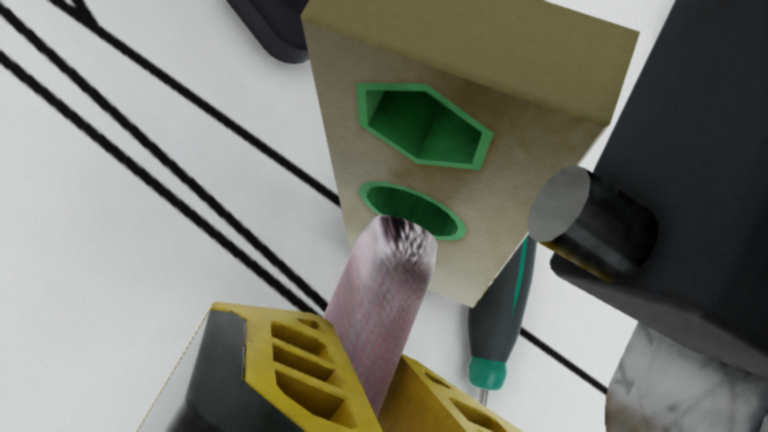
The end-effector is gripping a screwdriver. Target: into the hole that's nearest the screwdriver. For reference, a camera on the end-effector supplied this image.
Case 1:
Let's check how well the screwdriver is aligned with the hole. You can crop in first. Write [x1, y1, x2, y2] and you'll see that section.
[260, 150, 530, 420]
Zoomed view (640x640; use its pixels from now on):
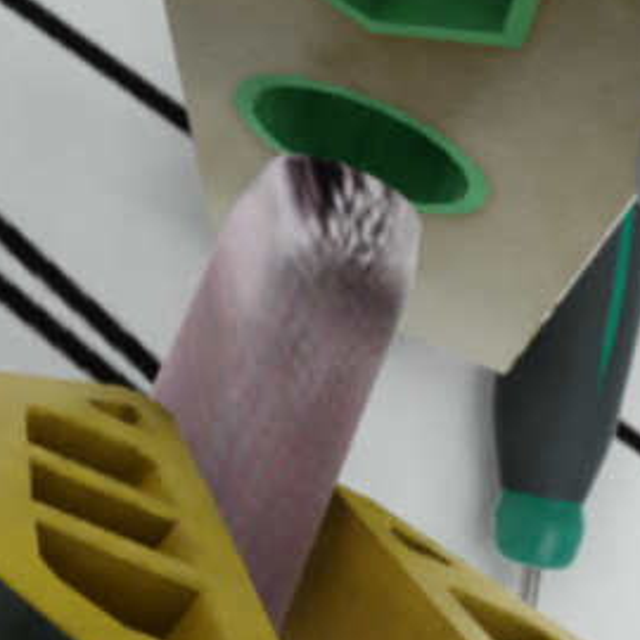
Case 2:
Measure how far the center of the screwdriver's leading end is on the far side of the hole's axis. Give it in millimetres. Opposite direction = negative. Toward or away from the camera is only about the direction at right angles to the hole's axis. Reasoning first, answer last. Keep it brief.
Leading end at (349, 179), hole at (358, 148)
Gap along the axis ≈ 5.2 mm
Pushed straight in, it lands at (369, 134)
Its miss has a component of 17.5 px to the near side
Scale that way ≈ 3.41 px/mm
Offset = 17.5 / 3.41 = 5.1 mm
So: -5.1
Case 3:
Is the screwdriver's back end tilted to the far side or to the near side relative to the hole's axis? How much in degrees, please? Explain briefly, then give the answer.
If it were straight, the screwdriver would be seen about 71° from end-on
It's seen about 73° from end-on
Its back end leans 73 - 71 = 2° to the far side, so its leading end points to the near side
So: Far side, 2°
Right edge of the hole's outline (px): (466, 195)
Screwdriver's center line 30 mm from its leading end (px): (230, 468)
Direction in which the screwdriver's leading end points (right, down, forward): [0.38, -0.88, 0.29]
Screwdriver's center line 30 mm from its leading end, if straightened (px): (225, 465)
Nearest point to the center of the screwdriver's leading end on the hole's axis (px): (339, 192)
